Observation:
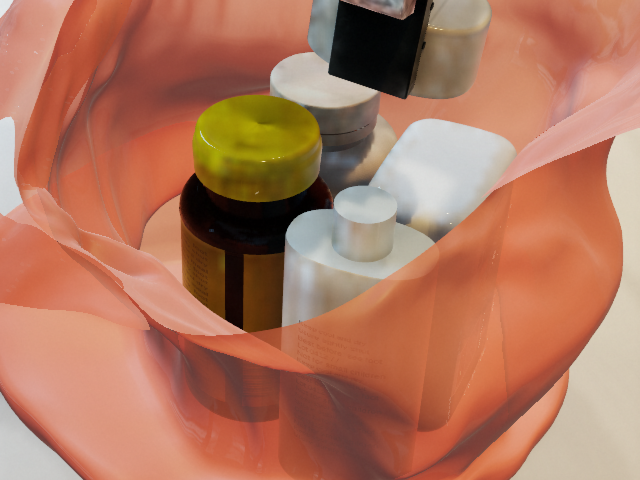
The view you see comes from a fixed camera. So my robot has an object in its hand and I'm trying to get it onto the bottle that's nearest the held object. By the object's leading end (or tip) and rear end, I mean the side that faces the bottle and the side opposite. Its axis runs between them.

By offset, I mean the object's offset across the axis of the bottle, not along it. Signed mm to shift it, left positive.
3.5 mm
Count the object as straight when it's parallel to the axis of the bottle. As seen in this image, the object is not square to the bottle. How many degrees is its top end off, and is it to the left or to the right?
5.1 degrees, to the right
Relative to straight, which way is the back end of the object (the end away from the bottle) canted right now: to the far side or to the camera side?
Camera side
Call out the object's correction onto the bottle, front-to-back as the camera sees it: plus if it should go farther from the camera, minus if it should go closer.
-0.8 mm
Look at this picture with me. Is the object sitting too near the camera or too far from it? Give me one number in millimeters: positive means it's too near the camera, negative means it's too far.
-0.8 mm
